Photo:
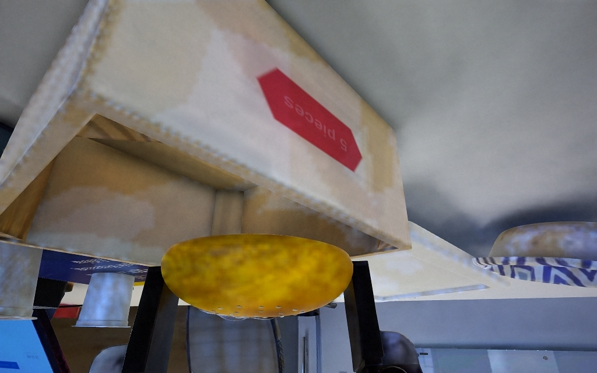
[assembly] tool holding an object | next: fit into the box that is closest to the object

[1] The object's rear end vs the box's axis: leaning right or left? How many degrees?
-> right, 0.7°
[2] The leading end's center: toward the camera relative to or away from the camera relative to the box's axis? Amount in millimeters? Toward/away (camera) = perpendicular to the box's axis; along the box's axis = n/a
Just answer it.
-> toward, 8.0 mm
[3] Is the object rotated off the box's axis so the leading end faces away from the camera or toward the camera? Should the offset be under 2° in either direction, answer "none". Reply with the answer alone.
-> none
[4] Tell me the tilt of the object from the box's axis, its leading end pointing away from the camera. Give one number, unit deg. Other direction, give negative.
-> 1.0
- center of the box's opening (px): x=198, y=242
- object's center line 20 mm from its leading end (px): x=257, y=311
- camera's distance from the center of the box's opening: 14.3 cm
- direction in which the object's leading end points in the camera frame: [0.00, -0.90, 0.44]
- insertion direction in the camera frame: [0.02, -0.90, 0.43]
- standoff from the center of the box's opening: 7.1 mm
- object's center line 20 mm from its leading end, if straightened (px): x=257, y=311
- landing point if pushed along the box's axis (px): x=261, y=241
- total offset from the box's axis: 27.3 mm
